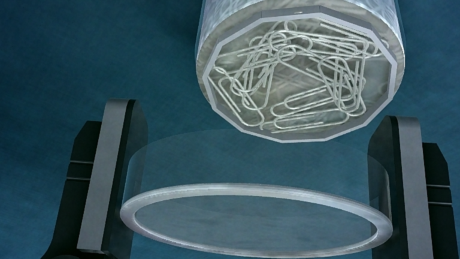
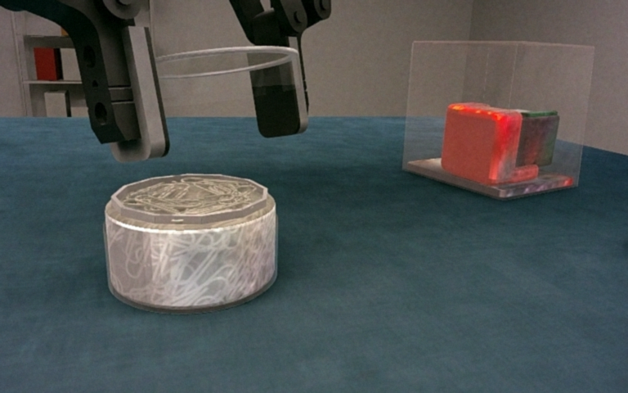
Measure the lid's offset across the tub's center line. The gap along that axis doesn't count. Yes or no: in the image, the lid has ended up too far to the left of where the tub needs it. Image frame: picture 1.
Yes

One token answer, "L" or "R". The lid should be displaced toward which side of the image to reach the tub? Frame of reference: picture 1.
R

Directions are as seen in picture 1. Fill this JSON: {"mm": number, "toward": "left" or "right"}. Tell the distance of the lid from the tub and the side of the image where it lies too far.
{"mm": 10.4, "toward": "left"}

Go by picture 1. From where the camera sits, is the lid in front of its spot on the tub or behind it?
in front

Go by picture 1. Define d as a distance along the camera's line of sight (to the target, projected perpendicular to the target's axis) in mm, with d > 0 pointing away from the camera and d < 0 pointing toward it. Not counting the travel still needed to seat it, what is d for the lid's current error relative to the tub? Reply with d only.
-2.8

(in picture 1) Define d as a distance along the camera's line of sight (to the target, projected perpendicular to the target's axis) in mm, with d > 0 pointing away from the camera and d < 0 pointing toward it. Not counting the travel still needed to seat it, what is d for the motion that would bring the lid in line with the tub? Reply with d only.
2.8

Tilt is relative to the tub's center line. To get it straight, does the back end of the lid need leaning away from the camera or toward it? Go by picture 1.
Toward the camera
